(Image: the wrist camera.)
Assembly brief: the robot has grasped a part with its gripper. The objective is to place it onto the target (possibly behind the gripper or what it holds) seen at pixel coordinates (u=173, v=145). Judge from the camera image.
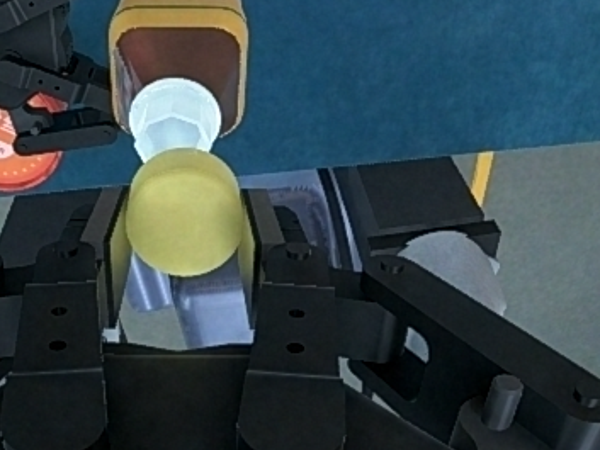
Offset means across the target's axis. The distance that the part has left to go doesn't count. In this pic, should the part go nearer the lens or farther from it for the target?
Farther
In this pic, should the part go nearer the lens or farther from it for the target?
Farther
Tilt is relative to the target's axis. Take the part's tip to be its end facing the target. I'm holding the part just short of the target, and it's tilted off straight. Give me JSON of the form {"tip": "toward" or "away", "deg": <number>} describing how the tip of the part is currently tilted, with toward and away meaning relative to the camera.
{"tip": "away", "deg": 14}
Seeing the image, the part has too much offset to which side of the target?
The right
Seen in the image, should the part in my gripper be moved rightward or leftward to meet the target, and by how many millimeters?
Leftward, 4.4 mm
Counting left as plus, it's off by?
-4.4 mm
